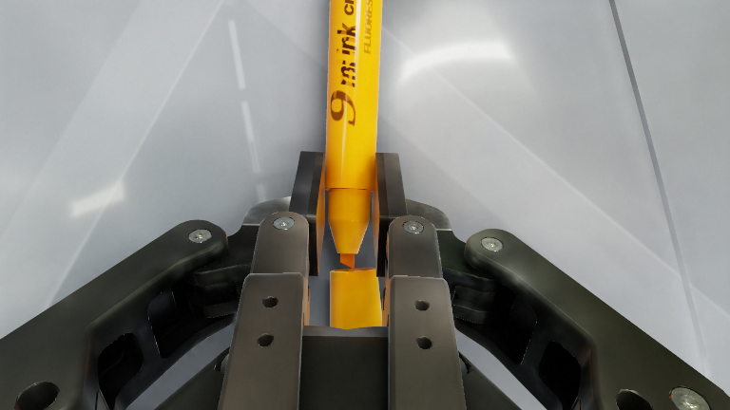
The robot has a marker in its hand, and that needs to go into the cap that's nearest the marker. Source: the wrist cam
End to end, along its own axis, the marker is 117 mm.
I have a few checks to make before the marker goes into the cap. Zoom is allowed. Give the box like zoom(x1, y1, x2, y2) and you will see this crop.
zoom(300, 170, 410, 280)
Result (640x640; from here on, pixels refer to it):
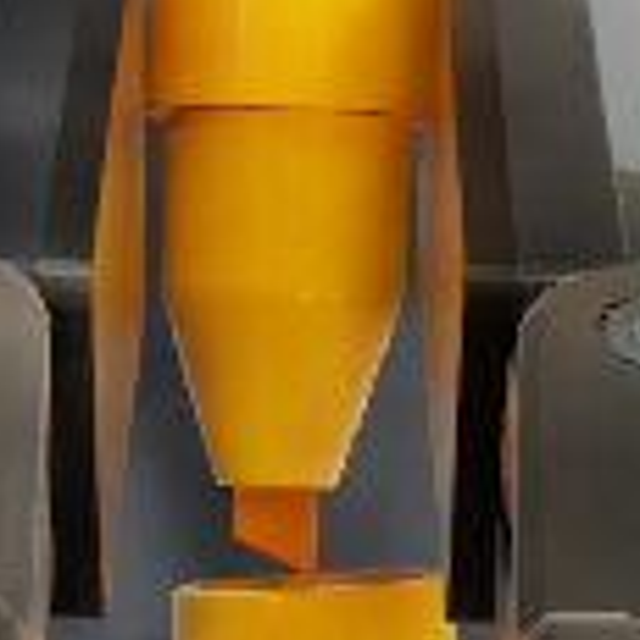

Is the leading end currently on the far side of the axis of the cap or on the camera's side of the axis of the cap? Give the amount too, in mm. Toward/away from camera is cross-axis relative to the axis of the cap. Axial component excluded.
Hard to tell from this view: probably between 10 mm to the camera's side and 13 mm to the far side. I'd look again from closer, or from another side.

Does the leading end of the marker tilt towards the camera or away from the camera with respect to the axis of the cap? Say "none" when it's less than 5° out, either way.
none

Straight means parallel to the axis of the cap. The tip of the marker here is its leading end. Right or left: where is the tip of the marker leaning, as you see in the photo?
left

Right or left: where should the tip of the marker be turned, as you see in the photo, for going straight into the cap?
right

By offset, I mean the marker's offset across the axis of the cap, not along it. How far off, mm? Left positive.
2 mm
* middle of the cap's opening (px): (311, 581)
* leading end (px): (282, 573)
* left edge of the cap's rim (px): (193, 588)
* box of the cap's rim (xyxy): [194, 571, 429, 591]
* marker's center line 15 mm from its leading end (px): (291, 311)
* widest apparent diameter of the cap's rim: 235 px
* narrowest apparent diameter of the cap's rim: 14 px
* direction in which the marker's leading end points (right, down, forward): [-0.03, 1.00, -0.05]
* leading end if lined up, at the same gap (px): (311, 568)
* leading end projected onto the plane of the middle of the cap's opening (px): (283, 585)
